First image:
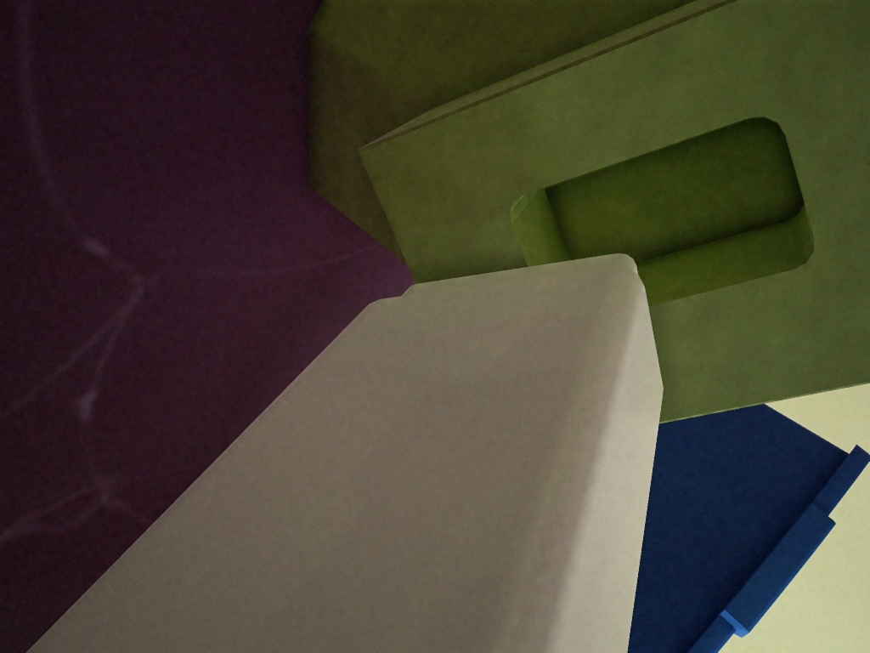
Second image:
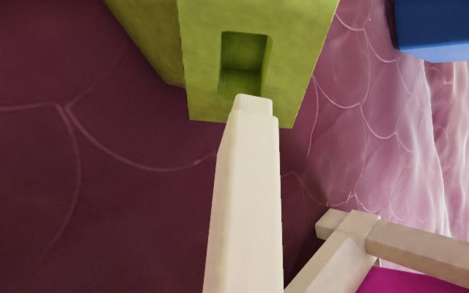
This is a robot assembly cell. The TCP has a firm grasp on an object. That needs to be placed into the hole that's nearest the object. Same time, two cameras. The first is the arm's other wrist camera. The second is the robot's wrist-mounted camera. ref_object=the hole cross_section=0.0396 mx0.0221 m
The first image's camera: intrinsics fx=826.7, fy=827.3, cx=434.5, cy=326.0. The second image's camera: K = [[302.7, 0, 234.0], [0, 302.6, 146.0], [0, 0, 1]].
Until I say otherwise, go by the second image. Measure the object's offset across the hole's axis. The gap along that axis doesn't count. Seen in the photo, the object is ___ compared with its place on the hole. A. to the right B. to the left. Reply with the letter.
A
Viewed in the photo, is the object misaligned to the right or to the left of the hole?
Right
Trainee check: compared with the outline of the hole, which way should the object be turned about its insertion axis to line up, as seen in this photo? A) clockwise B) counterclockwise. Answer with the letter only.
B
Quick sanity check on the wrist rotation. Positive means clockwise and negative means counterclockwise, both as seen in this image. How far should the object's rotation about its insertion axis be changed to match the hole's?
-8°
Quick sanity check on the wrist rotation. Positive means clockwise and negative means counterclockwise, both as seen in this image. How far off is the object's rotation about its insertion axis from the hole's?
8°
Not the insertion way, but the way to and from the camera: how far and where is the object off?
19.2 mm too far from the camera
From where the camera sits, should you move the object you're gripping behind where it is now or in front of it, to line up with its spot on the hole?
In front
